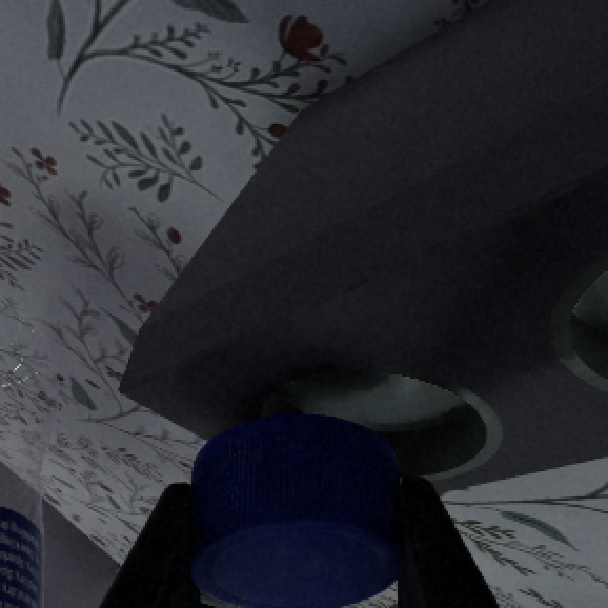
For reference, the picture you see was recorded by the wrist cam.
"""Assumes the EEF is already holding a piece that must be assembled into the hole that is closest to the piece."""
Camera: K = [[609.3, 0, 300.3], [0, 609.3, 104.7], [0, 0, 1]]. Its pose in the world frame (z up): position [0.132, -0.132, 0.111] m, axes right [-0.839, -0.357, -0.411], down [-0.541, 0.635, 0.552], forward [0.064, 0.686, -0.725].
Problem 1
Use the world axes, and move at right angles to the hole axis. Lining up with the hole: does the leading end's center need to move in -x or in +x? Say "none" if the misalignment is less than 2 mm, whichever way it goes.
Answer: -x
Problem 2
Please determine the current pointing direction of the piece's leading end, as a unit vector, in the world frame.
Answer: [0.36, 0.25, -0.90]
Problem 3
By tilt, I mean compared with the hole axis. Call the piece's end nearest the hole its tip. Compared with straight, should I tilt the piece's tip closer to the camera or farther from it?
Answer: Closer to the camera.
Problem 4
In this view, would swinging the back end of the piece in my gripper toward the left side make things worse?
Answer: No
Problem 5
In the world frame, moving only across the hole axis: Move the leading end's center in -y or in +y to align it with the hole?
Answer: -y
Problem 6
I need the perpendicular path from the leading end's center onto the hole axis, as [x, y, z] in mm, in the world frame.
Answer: [-9.5, -4.4, -3.3]
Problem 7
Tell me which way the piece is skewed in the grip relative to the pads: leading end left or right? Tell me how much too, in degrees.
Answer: 1° left
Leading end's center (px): (295, 472)
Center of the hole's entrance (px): (371, 430)
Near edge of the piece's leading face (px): (294, 413)
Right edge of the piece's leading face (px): (397, 470)
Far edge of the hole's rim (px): (364, 476)
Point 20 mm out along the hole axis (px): (367, 589)
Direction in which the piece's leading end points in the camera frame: [-0.03, -0.53, 0.85]
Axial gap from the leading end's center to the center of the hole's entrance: 7 mm
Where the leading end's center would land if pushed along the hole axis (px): (300, 423)
